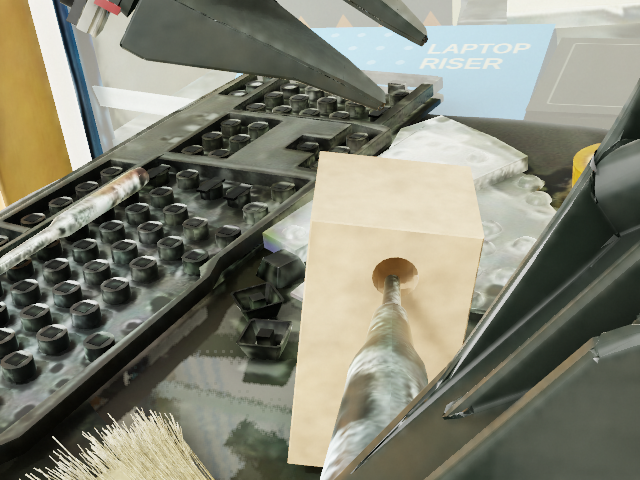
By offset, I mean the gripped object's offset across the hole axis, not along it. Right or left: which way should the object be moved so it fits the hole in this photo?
right

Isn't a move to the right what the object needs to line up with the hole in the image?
Yes

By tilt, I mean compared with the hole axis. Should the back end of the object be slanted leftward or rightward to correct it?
It should be slanted rightward.

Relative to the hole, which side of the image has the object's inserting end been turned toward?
Right

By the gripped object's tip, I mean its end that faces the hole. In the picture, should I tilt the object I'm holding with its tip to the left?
Yes

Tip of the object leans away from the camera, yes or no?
Yes

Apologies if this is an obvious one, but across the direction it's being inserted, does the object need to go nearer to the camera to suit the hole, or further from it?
nearer

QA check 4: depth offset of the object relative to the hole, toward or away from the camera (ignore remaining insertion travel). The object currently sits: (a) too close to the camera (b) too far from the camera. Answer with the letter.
b

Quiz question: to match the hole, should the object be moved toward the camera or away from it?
Toward it
